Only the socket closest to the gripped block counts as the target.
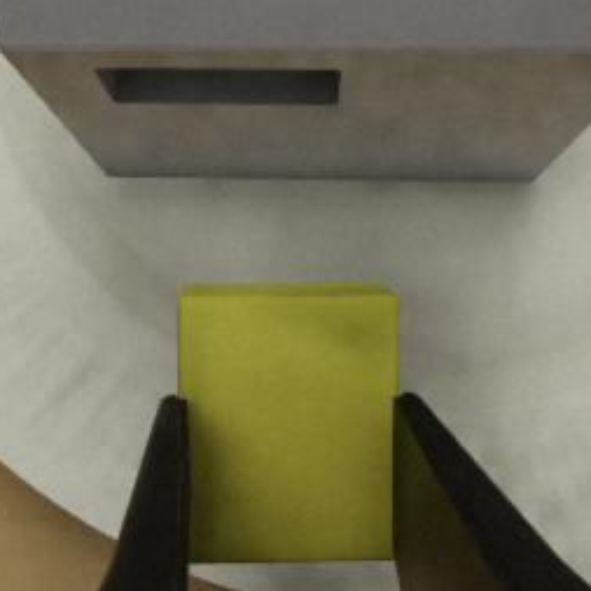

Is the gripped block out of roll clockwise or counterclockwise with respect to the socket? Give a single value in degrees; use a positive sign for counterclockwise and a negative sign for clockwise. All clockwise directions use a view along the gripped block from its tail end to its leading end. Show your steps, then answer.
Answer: Across its leading end, its midline runs from (177, 289) to (391, 287)
Matched to the socket, that would run from (178, 287) to (393, 289)
So it's rolled about 7° clockwise
Answer: -7

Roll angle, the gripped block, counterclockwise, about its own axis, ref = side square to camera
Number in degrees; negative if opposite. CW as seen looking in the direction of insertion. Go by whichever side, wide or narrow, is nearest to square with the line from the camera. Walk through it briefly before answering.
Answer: Across its leading end, its midline runs from (177, 289) to (391, 287)
Square to the camera, that would run from (177, 287) to (393, 289)
So it's rolled about 6° clockwise
Answer: -6

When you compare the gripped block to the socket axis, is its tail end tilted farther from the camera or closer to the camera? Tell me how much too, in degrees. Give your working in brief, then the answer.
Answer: If it were straight, the gripped block would be seen about 84° from end-on
It's seen about 98° from end-on
Its tail end leans 98 - 84 = 14° farther from the camera, so its leading end points closer to the camera
Answer: farther, 14°

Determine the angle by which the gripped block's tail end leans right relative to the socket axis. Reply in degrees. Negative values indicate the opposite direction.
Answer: 1

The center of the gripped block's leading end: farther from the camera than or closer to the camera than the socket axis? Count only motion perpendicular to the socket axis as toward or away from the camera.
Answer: closer

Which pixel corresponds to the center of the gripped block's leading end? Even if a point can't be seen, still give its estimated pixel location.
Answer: (284, 288)

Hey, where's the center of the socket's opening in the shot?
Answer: (220, 87)

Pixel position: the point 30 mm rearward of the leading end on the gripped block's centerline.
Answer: (284, 530)

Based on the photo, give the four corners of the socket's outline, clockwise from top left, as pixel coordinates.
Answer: (92, 68), (341, 69), (337, 105), (114, 103)

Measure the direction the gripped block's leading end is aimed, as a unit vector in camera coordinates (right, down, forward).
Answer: [0.00, -1.00, -0.03]

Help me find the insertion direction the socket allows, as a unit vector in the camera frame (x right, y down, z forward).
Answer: [0.03, -0.98, 0.21]

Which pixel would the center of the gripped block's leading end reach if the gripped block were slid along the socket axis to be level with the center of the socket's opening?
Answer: (288, 73)

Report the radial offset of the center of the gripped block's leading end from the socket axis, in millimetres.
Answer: 11.1 mm

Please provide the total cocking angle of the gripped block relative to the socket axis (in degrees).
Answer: 14°
